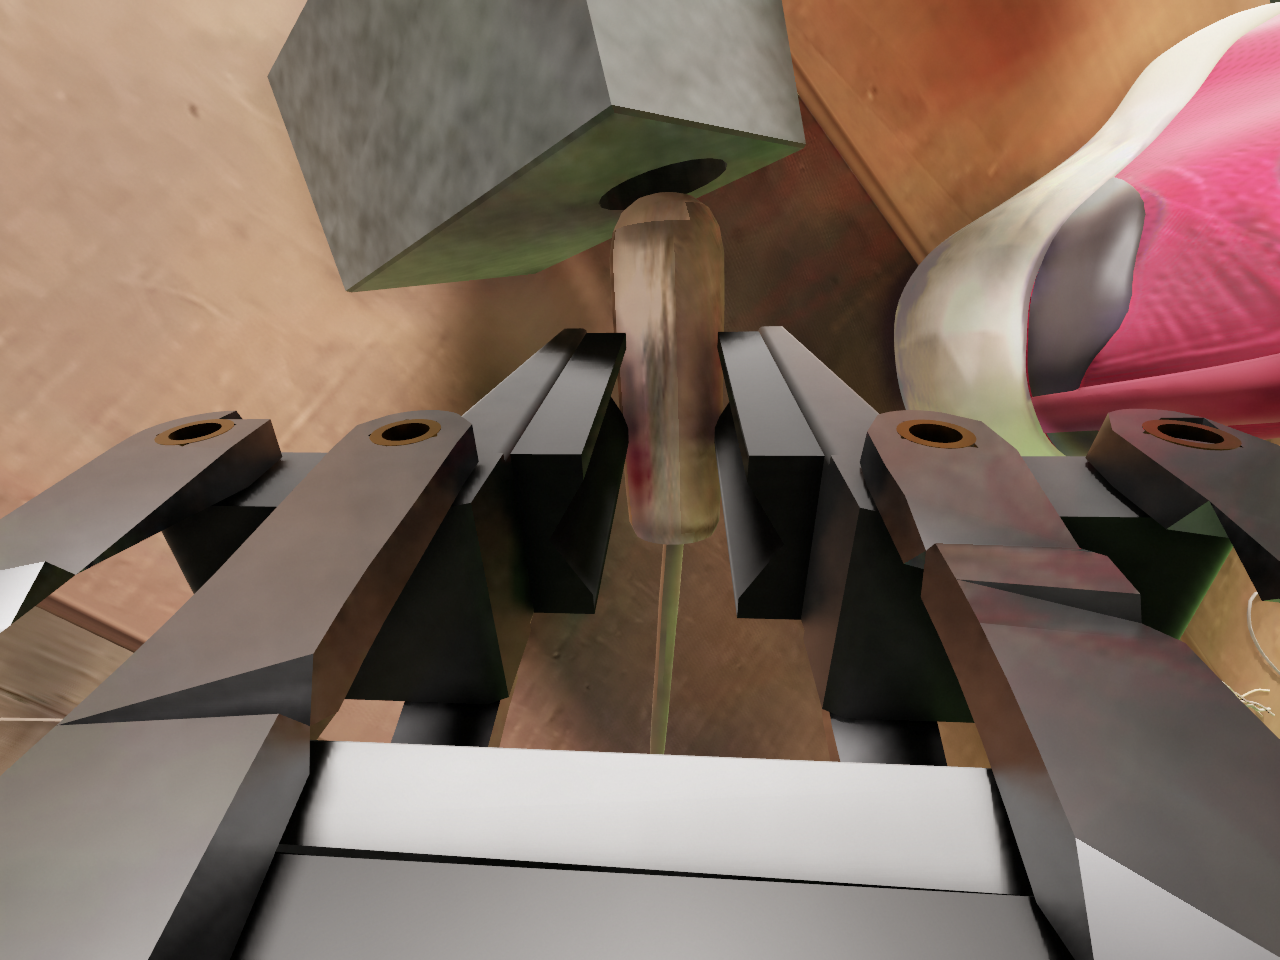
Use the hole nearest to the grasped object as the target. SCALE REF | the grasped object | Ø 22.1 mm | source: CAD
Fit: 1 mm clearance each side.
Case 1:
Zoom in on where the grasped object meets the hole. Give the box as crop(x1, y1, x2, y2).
crop(440, 50, 1020, 630)
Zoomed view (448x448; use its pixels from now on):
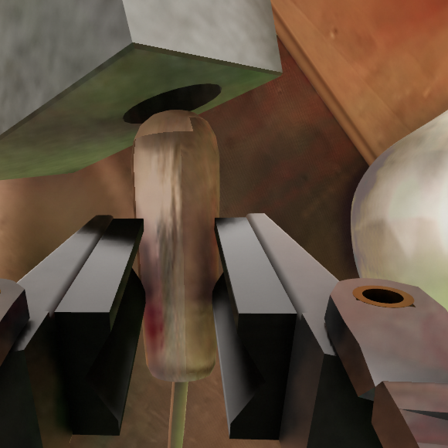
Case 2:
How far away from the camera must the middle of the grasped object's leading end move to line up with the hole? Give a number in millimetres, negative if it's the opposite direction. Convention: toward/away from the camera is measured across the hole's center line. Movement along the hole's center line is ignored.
-3.2
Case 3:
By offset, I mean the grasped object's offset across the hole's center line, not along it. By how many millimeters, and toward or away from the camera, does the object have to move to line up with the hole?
3.2 mm toward the camera.
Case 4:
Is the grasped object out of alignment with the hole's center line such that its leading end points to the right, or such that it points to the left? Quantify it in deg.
12° right
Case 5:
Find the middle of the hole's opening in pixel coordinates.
[171, 105]
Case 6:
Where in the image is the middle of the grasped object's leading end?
[173, 113]
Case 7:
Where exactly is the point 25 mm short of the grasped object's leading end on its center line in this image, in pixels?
[176, 217]
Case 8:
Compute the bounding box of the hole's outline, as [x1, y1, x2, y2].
[123, 83, 221, 123]
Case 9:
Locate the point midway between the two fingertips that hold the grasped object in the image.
[178, 262]
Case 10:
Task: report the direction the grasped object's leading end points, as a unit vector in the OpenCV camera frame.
[-0.04, -0.97, -0.25]
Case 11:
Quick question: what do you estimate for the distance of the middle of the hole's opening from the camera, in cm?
11.6 cm
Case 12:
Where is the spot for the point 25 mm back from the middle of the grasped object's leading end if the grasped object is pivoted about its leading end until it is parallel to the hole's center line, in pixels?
[196, 214]
